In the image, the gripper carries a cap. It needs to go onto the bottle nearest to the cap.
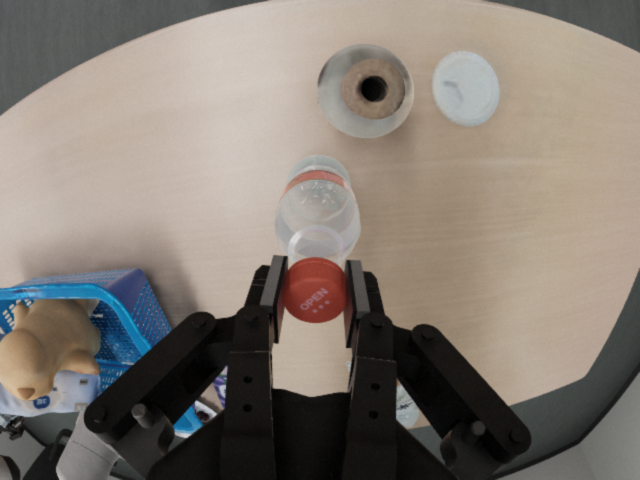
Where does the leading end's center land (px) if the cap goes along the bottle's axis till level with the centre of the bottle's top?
(316, 255)
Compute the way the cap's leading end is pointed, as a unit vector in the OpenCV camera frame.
[0.02, -0.53, 0.85]
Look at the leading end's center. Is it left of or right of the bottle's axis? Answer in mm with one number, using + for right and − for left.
-0.2
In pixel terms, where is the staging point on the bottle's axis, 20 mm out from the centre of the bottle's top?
(316, 272)
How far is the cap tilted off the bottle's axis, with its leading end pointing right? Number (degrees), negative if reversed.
1
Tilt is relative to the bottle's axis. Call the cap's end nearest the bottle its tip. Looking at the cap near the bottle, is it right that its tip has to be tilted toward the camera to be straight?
No
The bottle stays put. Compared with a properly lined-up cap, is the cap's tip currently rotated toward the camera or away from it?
The tip is rotated 6° toward the camera.
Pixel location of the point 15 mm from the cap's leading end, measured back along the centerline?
(314, 303)
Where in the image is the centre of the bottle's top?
(316, 252)
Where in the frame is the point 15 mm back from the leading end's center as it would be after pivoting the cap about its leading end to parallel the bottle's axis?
(315, 300)
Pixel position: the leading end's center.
(315, 281)
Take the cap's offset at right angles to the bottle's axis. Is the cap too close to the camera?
No.
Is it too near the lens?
No
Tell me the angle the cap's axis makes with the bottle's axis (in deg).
6°
